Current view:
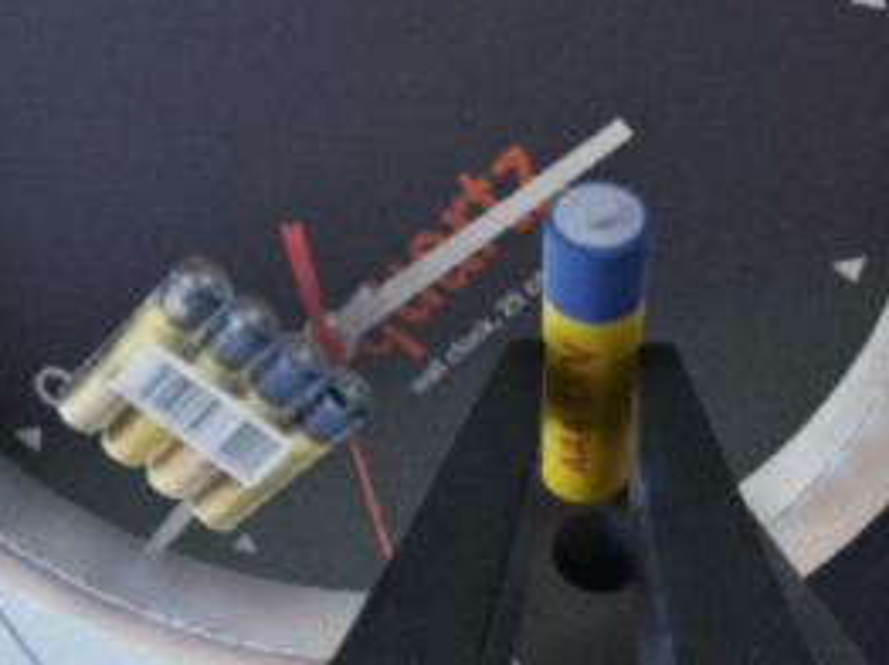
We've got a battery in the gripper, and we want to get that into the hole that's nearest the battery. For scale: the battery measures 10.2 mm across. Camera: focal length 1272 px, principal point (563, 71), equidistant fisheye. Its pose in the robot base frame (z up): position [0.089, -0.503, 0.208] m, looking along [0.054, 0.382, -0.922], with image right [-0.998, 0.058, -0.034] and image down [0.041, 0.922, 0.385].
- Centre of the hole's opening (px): (599, 551)
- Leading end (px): (584, 470)
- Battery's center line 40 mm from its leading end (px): (597, 238)
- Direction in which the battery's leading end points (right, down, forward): [-0.02, 0.79, 0.61]
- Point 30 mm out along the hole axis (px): (631, 418)
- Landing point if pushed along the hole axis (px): (582, 481)
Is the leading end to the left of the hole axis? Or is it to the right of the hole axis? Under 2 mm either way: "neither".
Left
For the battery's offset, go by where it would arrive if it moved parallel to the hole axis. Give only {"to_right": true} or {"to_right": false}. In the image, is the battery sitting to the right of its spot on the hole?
{"to_right": false}
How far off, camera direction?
9.0 mm too far from the camera.
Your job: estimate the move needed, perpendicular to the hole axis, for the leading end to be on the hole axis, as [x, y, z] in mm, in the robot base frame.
[-2.0, 3.5, 8.9]
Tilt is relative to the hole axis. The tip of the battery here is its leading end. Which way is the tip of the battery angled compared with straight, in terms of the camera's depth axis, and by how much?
Toward the camera, 3.4°
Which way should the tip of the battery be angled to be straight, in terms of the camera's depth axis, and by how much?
Away from the camera, 3.4°
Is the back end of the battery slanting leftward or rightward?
It slants leftward.
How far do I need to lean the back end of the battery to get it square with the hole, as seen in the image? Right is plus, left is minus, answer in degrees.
4.5°
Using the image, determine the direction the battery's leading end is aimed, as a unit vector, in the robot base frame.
[0.08, 0.96, -0.26]
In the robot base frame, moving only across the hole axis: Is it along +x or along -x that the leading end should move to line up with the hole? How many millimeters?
-x, 2.0 mm
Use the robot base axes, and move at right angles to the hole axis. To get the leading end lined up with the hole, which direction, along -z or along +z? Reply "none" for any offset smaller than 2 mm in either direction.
+z
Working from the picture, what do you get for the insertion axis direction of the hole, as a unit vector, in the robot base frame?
[0.15, 0.93, -0.33]
